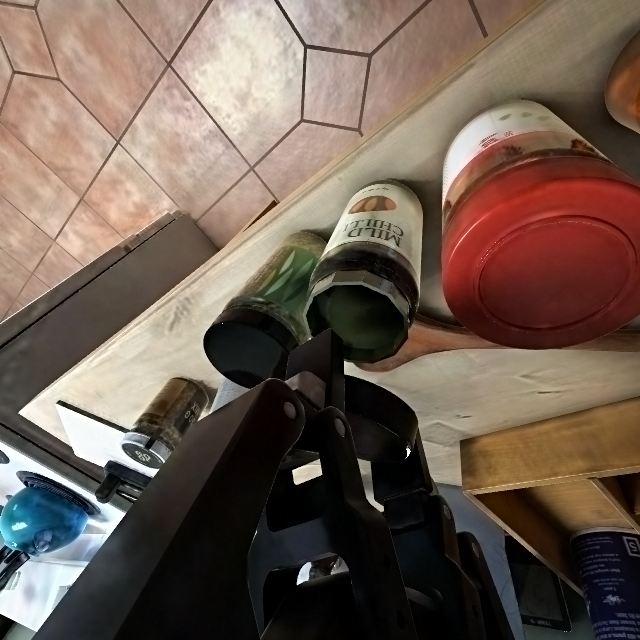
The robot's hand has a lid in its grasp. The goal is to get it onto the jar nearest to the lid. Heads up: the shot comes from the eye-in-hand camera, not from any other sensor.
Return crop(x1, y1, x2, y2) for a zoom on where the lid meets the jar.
crop(220, 230, 470, 480)
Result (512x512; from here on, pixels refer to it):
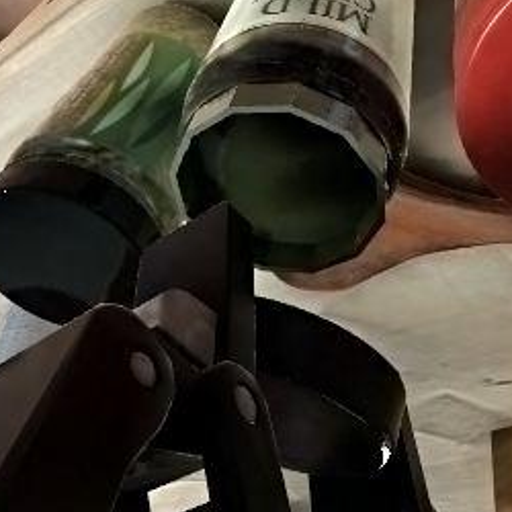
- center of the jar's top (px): (274, 196)
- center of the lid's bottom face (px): (275, 363)
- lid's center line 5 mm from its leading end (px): (268, 386)
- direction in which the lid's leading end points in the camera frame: [0.34, -0.74, 0.57]

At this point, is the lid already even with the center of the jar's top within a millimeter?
no
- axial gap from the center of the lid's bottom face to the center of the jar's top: 21.8 mm
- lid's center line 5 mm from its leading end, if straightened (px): (271, 384)
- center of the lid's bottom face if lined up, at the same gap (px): (252, 277)
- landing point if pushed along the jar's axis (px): (293, 280)

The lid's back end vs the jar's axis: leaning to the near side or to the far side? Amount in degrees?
12° to the far side

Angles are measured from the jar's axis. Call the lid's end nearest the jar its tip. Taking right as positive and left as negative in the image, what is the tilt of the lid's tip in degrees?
5°

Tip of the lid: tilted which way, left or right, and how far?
5° to the right

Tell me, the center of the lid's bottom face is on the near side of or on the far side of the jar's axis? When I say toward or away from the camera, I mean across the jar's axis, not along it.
far side
